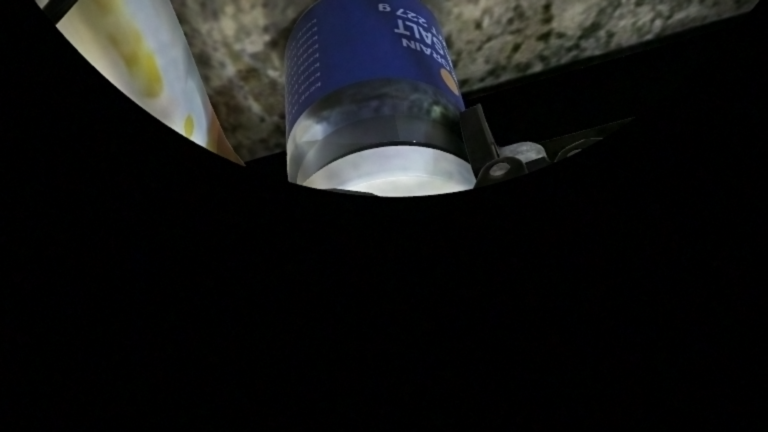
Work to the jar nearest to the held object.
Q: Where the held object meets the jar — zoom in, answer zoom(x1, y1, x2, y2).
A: zoom(210, 90, 520, 400)
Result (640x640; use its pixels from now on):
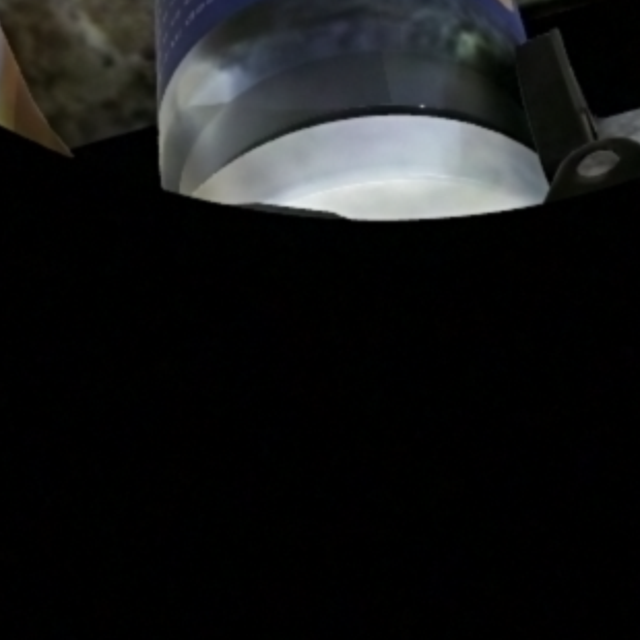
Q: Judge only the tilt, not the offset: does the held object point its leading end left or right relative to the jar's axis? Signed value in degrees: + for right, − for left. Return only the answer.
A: +1
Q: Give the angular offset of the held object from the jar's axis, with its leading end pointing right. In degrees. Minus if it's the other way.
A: +1
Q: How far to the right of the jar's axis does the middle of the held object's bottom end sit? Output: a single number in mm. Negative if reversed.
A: 0
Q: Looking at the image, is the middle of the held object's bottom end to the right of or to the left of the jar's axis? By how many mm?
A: 0 mm
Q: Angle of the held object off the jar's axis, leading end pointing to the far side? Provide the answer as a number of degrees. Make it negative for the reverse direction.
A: +3
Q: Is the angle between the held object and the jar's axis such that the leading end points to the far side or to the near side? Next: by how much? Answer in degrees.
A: far side, 3°
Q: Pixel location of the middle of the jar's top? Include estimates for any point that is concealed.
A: (370, 243)
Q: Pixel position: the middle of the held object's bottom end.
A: (374, 277)
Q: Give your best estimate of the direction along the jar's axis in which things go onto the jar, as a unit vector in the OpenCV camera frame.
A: [-0.13, -0.77, 0.63]
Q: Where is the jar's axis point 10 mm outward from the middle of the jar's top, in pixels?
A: (379, 293)
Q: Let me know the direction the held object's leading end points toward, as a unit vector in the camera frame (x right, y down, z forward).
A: [-0.11, -0.73, 0.67]
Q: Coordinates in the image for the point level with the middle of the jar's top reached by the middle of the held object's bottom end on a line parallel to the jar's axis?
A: (368, 246)
